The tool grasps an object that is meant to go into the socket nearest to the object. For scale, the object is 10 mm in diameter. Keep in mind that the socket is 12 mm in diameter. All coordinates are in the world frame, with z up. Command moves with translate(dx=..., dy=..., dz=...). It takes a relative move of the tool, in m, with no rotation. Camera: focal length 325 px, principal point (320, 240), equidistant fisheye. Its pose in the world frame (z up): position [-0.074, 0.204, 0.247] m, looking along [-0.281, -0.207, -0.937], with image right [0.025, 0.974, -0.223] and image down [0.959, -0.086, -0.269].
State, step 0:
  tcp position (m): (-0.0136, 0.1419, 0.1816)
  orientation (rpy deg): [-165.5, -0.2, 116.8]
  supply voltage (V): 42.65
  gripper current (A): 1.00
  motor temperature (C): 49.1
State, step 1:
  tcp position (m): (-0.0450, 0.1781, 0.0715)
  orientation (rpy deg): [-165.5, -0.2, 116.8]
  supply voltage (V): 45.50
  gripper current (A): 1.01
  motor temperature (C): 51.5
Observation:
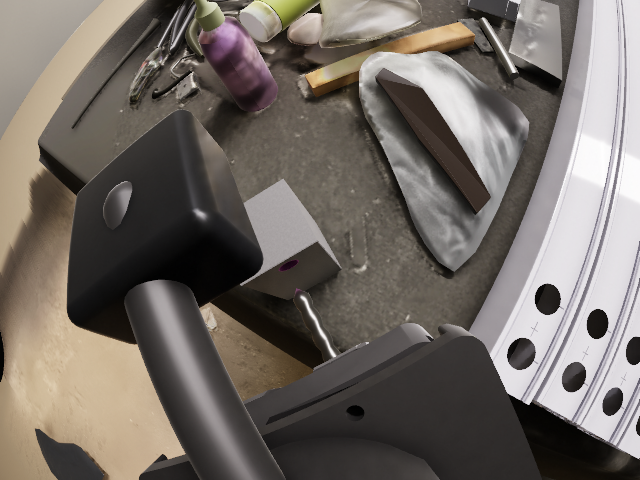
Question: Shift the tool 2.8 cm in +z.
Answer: translate(dx=0.0000, dy=0.0000, dz=0.0280)
